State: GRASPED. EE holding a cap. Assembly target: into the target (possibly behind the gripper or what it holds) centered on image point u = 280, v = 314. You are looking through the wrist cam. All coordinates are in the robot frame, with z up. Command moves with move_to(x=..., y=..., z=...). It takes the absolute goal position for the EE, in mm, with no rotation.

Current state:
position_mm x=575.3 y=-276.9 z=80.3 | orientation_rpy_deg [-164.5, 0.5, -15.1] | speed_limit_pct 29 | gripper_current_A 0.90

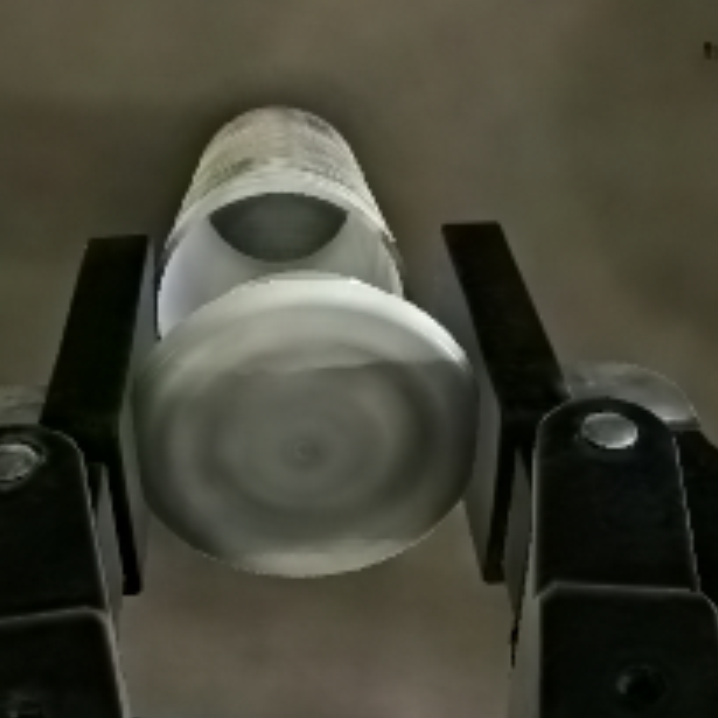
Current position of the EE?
x=575.3 y=-276.9 z=80.3
